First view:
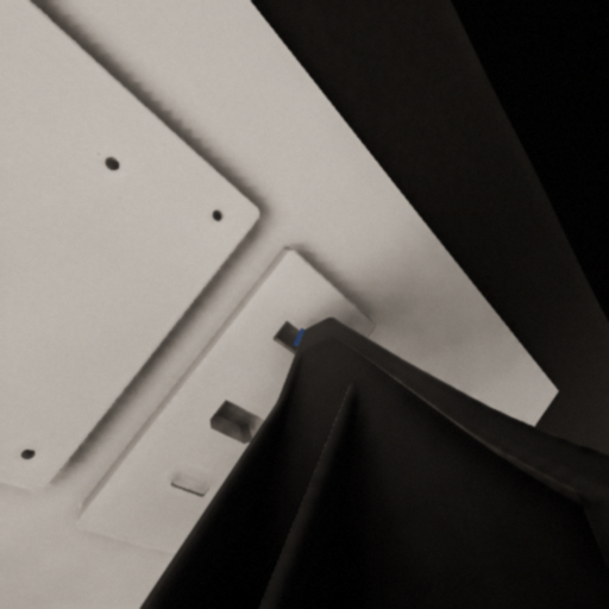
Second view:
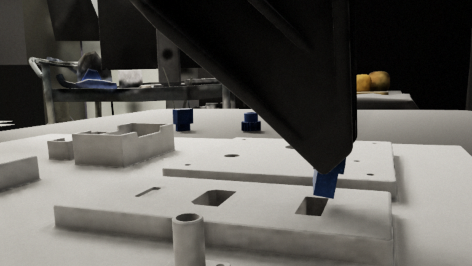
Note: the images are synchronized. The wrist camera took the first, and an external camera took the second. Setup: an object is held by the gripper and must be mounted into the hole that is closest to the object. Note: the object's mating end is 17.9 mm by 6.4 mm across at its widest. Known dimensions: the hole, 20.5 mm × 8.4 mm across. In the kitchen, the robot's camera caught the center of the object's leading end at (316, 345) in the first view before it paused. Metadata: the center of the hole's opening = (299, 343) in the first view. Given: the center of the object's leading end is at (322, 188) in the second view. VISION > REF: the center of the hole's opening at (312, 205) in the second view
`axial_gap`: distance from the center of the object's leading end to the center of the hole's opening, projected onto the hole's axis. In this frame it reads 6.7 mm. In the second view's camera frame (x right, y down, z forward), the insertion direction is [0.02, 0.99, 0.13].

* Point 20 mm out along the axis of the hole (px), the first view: (322, 364)
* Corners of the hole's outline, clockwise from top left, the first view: (286, 320), (324, 348), (311, 365), (272, 338)
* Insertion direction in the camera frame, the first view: [-0.38, -0.22, 0.90]
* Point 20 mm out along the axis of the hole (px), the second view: (312, 148)
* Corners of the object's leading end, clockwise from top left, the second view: (312, 179), (330, 182), (333, 199), (313, 195)
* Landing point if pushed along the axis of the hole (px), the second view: (322, 208)
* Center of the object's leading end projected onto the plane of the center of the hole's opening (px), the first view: (309, 339)
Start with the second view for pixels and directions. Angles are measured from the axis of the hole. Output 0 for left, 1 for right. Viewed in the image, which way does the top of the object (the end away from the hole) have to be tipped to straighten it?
0
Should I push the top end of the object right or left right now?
Left
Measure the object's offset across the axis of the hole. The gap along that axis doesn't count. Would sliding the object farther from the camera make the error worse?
No
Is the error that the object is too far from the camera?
No
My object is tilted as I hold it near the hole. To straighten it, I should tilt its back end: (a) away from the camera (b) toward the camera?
a
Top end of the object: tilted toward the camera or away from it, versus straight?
Toward
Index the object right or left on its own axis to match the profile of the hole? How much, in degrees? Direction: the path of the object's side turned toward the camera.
Left, 10 degrees
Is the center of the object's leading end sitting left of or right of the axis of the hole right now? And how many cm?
Right, 0.32 cm
